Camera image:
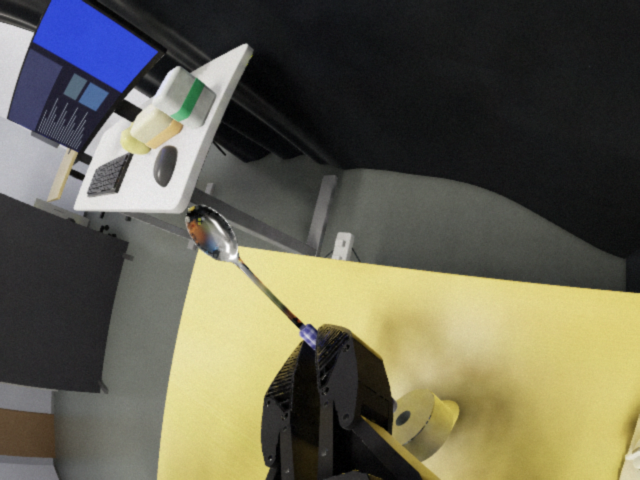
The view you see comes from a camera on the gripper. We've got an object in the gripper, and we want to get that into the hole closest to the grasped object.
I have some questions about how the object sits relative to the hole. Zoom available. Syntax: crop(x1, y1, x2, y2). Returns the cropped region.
crop(340, 360, 440, 460)
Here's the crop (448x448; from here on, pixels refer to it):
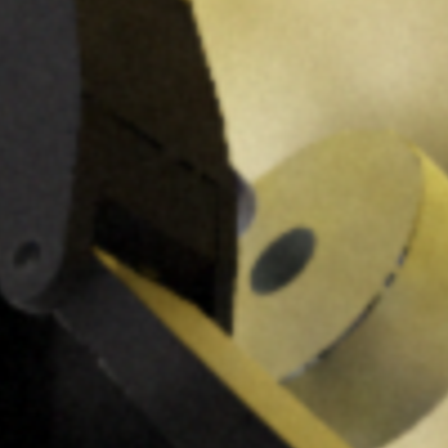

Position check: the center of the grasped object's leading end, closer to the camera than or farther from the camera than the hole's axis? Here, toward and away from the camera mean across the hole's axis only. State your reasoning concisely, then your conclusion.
Leading end at (239, 225), hole at (282, 260)
Gap along the axis ≈ 7.9 mm
Pushed straight in, it lands at (268, 250)
Its miss has a component of 17.4 px farther from the camera
Scale that way ≈ 2.9 px/mm
Offset = 17.4 / 2.9 = 6.0 mm
=> farther

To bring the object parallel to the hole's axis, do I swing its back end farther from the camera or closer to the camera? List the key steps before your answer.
If it were straight, the object would be seen about 60° from end-on
It's seen about 52° from end-on
Its back end leans 60 - 52 = 8° closer to the camera, so its leading end points farther from the camera
=> farther
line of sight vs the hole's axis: 58°
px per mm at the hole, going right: 5.9
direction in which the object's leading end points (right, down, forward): [0.68, 0.73, 0.09]
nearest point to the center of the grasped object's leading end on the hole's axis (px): (253, 235)
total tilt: 8°
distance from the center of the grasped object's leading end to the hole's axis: 6.0 mm
